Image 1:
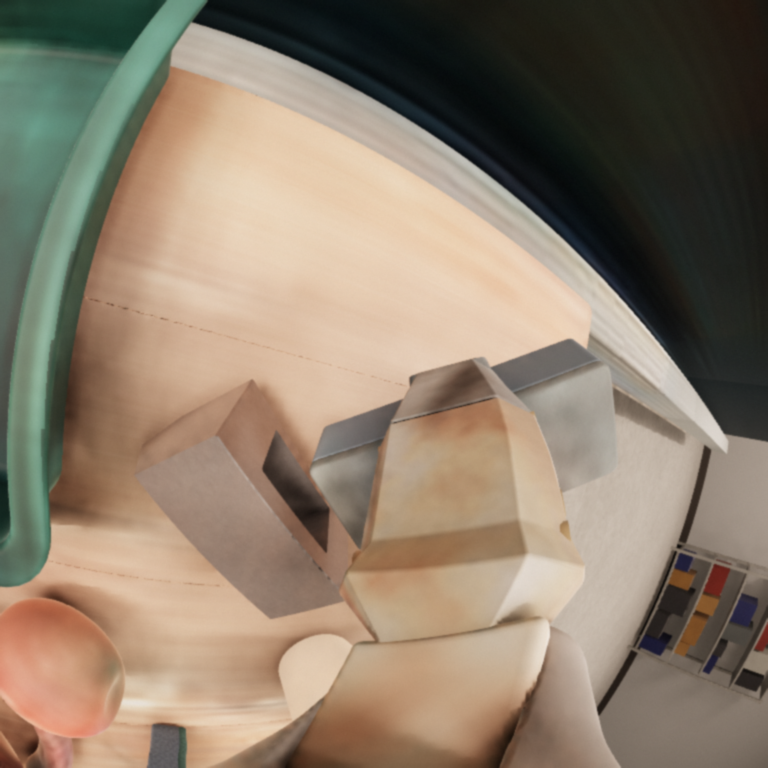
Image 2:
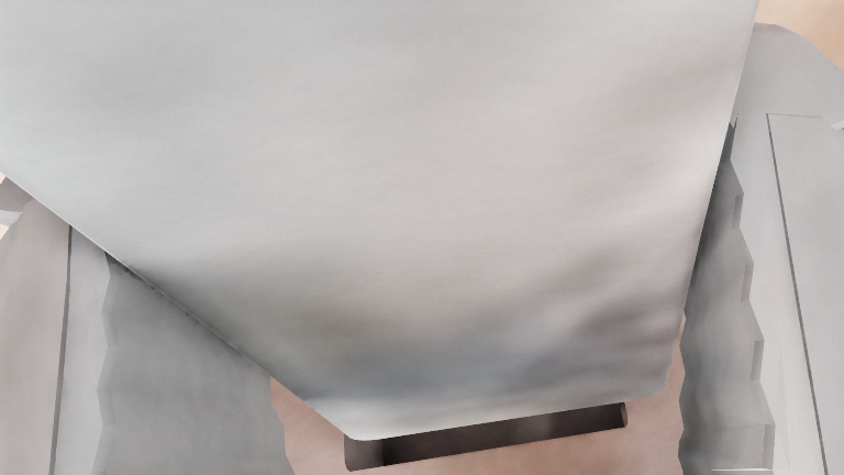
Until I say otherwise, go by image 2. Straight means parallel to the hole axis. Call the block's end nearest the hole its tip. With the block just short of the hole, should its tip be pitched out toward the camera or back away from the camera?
Out toward the camera
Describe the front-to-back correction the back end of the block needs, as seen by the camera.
Leaning away from the camera
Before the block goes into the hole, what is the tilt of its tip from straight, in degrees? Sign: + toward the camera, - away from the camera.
-7.3°
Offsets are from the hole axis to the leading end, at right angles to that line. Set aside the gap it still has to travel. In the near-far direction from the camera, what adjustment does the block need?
Move it farther from the camera.
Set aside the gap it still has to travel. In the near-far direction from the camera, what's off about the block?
It's too near the camera.
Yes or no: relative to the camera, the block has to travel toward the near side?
No
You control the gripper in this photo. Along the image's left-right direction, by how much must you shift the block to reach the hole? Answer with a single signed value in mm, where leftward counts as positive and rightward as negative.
+6.1 mm
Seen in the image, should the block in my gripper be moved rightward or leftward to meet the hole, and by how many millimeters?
Leftward, 6.1 mm
